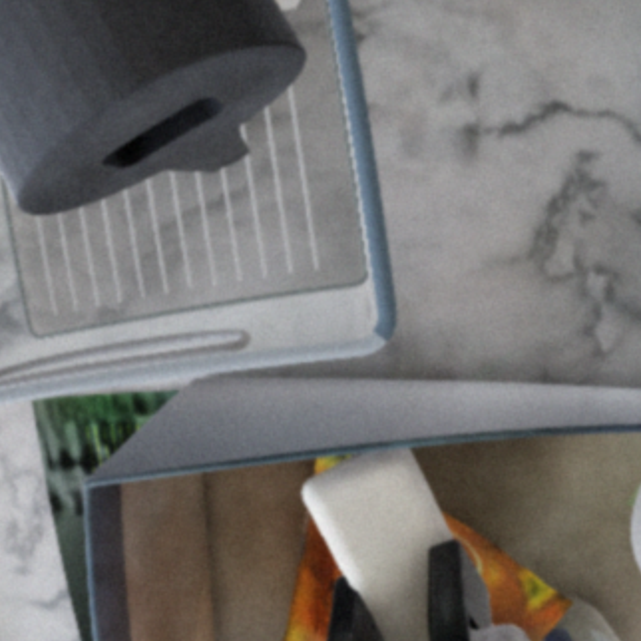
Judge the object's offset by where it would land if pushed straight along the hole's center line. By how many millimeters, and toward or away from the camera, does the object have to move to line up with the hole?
18.7 mm away from the camera.
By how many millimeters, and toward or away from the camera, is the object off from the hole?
18.7 mm toward the camera.
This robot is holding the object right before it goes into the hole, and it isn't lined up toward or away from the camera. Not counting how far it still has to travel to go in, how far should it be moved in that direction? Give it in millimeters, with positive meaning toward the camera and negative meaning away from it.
-18.7 mm
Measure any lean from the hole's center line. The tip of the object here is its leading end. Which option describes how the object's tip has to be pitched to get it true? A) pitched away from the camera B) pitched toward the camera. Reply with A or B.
B
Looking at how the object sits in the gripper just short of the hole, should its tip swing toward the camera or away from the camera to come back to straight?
Its tip should swing 4° toward the camera.
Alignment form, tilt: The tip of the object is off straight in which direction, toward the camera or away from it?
The tip is off straight by 4° away from the camera.
